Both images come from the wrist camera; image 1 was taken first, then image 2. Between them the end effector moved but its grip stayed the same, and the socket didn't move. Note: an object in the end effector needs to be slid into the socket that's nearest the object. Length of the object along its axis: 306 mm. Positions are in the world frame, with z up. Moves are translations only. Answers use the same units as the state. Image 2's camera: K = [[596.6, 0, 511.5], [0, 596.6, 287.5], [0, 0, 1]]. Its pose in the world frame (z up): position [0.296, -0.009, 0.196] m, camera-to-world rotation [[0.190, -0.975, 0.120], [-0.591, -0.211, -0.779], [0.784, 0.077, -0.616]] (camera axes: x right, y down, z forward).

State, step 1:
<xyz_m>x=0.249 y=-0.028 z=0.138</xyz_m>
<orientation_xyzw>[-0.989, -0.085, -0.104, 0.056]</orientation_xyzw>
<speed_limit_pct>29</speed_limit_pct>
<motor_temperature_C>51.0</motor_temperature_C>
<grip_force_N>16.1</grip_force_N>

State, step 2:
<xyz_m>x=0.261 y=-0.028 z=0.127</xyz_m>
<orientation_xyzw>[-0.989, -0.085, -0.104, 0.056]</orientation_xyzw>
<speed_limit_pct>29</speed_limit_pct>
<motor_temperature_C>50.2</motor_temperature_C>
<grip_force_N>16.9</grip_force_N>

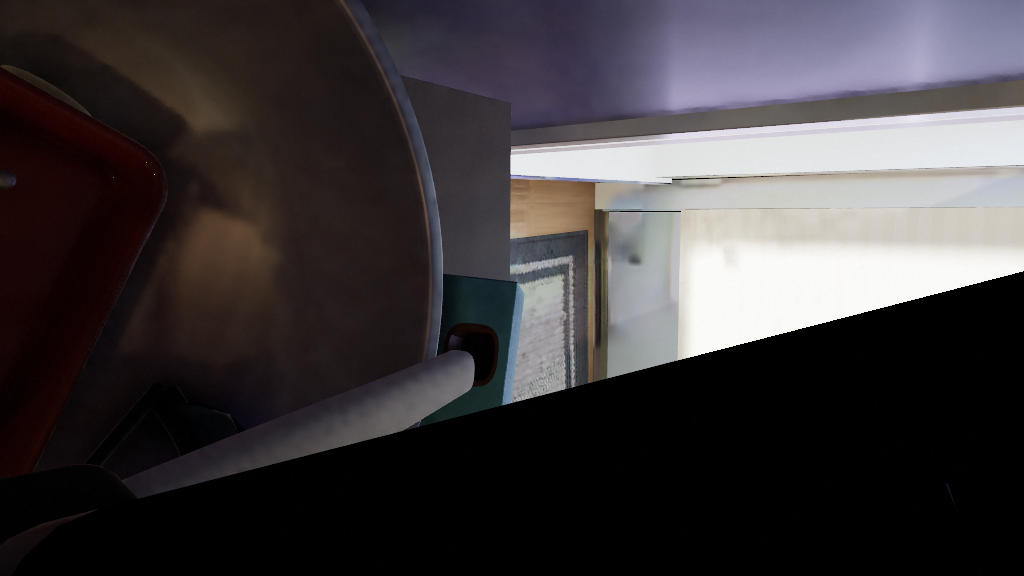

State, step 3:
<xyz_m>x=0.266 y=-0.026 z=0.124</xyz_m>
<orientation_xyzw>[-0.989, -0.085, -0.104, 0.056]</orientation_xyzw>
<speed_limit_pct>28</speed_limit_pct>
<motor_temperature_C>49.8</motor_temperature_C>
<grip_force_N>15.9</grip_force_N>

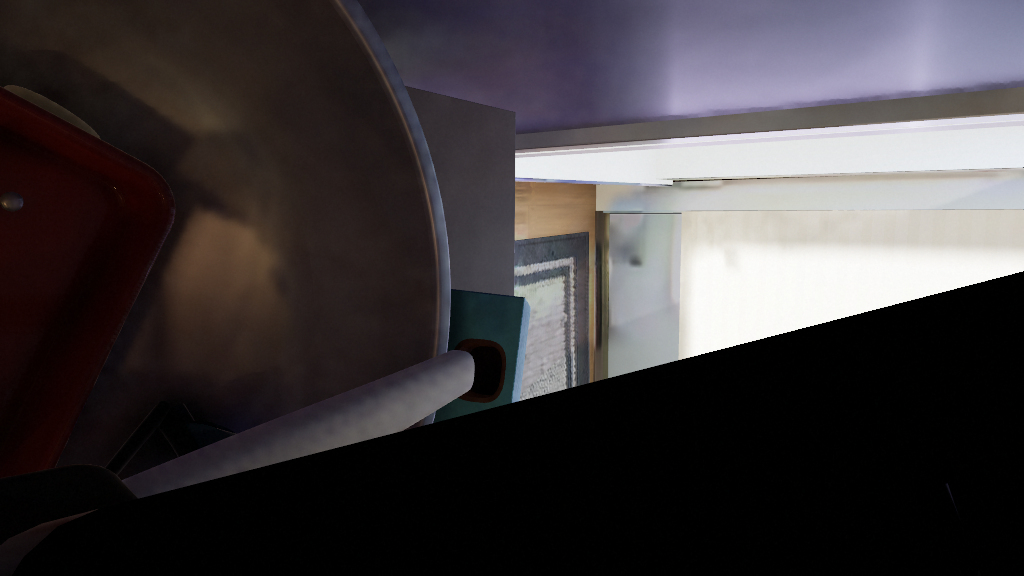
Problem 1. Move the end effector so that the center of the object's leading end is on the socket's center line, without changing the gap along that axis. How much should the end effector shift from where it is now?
x=0.000 y=0.000 z=0.000
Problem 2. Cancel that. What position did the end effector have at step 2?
x=0.261 y=-0.028 z=0.127
